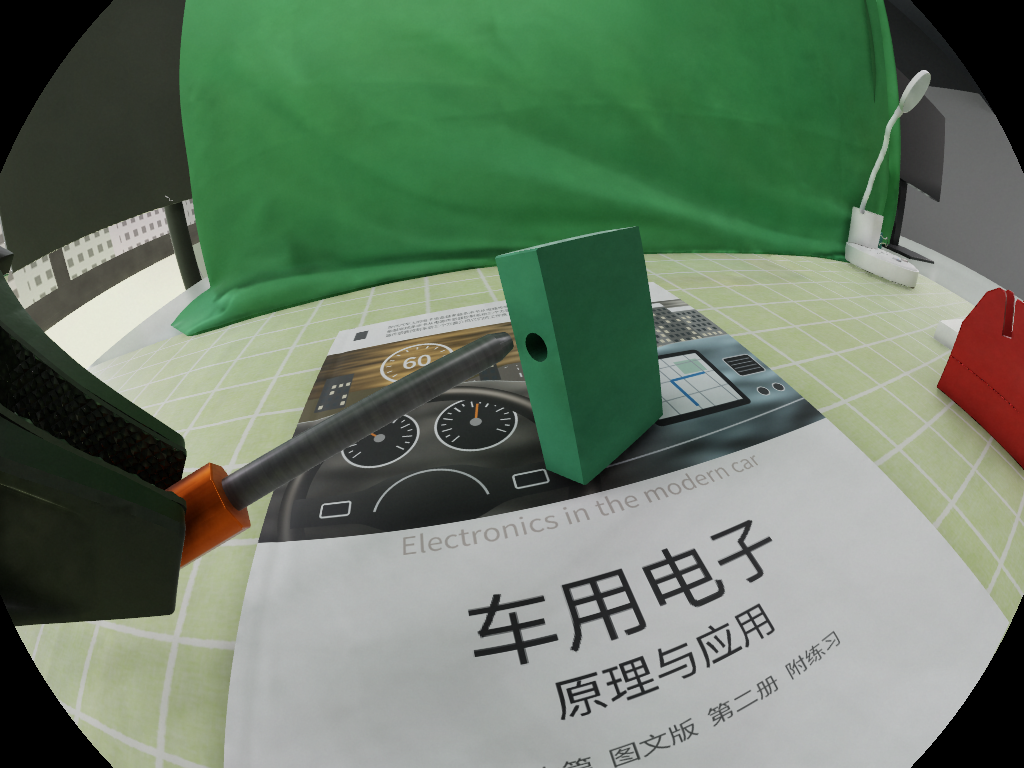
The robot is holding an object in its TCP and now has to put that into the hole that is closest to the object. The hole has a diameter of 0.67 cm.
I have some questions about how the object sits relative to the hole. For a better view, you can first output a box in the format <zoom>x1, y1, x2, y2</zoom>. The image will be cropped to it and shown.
<zoom>390, 240, 600, 450</zoom>
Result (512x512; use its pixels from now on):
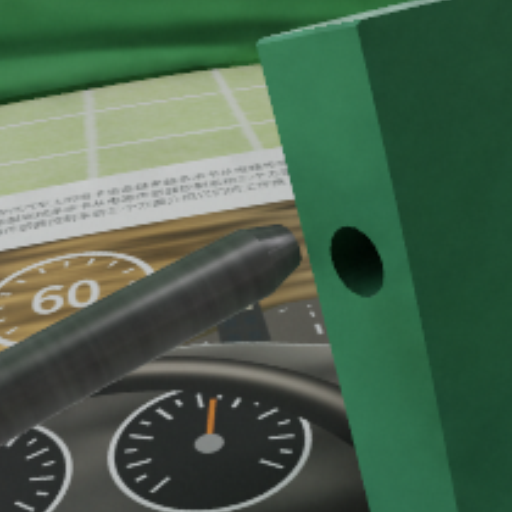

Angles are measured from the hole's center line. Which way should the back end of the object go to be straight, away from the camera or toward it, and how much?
Toward the camera, 4 degrees.

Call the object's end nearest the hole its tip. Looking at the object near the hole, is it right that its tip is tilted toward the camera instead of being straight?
Yes

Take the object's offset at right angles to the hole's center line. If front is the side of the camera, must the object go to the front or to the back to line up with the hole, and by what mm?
To the back, 1 mm.

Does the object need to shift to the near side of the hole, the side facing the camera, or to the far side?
far

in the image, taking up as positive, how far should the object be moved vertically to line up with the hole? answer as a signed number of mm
-4 mm

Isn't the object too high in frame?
Yes

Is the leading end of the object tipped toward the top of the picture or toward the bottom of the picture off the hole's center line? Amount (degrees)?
Up, 3 degrees

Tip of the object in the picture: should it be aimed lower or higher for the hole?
lower
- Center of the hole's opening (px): (356, 262)
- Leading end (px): (285, 246)
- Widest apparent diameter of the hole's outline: 75 px
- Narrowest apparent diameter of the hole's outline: 46 px
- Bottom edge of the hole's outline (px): (372, 296)
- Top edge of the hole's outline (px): (340, 227)
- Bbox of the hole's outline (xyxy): [330, 226, 383, 297]
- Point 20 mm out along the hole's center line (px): (173, 352)
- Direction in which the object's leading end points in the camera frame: [0.76, -0.45, 0.47]
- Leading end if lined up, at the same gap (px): (298, 290)
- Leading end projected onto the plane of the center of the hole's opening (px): (345, 219)
